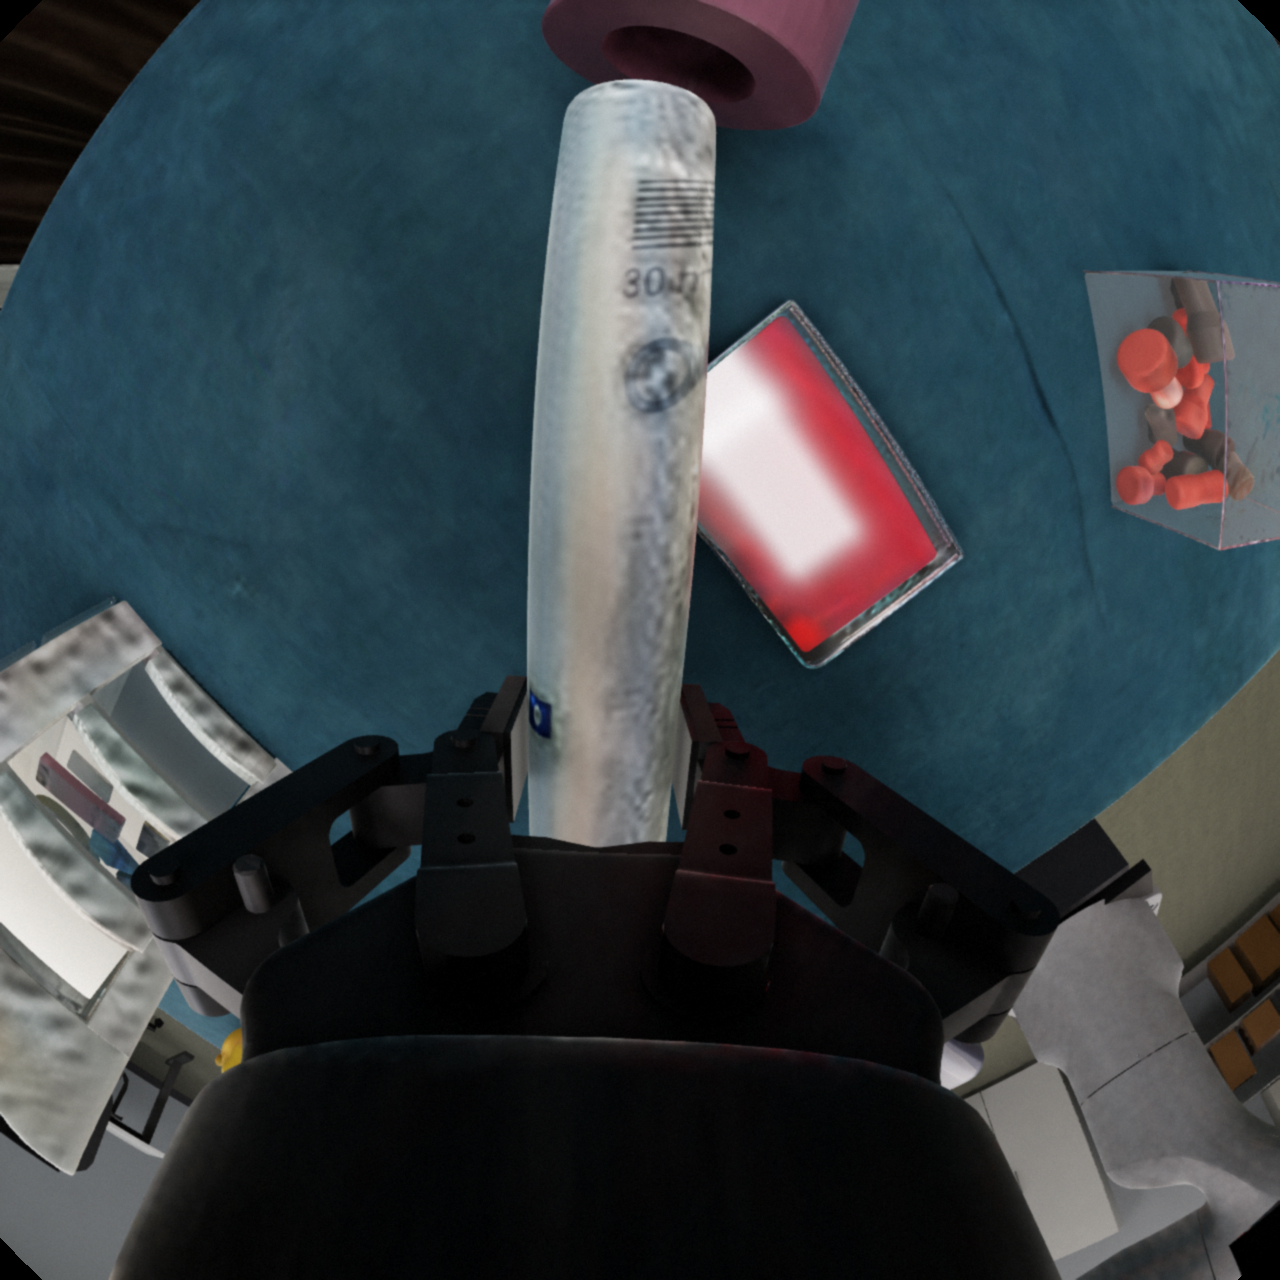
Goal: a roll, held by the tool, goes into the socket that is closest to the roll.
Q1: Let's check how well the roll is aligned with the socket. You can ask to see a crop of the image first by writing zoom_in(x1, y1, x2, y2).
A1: zoom_in(130, 0, 910, 780)
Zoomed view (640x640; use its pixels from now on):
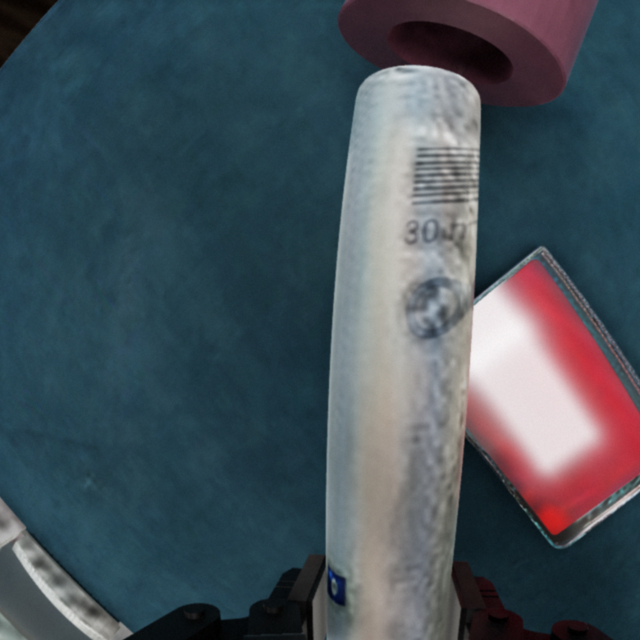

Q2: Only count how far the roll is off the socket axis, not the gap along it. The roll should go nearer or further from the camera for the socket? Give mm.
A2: Nearer, 1 mm.

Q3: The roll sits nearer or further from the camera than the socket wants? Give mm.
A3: Further, 1 mm.
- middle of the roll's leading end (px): [419, 93]
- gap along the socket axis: 16 mm

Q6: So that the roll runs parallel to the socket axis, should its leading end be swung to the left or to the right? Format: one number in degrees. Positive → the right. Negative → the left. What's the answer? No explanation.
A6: 13

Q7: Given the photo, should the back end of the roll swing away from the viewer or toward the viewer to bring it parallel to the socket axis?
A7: away

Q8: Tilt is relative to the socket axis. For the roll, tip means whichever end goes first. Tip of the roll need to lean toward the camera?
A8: Yes
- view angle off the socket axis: 63°
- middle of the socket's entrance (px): [449, 54]
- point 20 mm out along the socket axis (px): [427, 107]
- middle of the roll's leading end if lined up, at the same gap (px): [432, 96]
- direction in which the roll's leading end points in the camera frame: [0.06, -0.95, -0.29]
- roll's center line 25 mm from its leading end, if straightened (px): [390, 164]
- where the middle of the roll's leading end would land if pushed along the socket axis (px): [436, 52]
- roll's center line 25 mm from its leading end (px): [413, 163]
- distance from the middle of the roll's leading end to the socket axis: 4 mm
